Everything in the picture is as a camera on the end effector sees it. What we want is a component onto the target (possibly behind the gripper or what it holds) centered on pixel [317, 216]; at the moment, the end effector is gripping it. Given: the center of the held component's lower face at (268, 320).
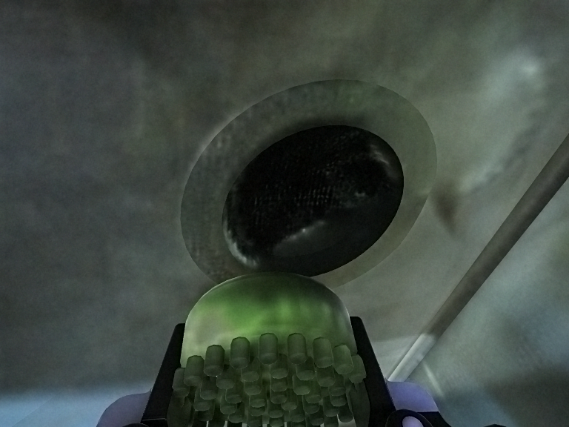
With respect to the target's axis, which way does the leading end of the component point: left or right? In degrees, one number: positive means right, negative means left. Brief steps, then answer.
Leading end at (268, 320)
30 mm back along its center line: (271, 401)
If it were straight, that would be at (288, 399)
The difference has a component of 15.8 px left
At about 3.11 px/mm, that's 15.8 / 3.11 = 5.1 mm
Its rear end leans asin(5.1 / 30) = 10° that way, so its leading end points right
Answer: 10
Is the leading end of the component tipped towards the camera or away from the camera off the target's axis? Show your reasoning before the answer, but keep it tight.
Leading end at (268, 320)
30 mm back along its center line: (271, 401)
If it were straight, that would be at (288, 399)
The difference has a component of 2.9 px towards the camera
At about 1.27 px/mm, that's 2.9 / 1.27 = 2.3 mm
Its rear end leans asin(2.3 / 30) = 4° that way, so its leading end points away from the camera
Answer: Away
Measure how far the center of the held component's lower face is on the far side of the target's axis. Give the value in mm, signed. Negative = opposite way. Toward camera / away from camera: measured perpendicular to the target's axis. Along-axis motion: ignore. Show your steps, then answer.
Leading end at (268, 320), target at (317, 216)
Gap along the axis ≈ 30.7 mm
Pushed straight on, it lands at (254, 263)
Its miss has a component of 21.5 px away from the camera
Scale that way ≈ 1.52 px/mm
Offset = 21.5 / 1.52 = 14.1 mm
Answer: 14.1
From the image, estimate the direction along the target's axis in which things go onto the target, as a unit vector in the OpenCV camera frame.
[-0.26, -0.61, 0.75]
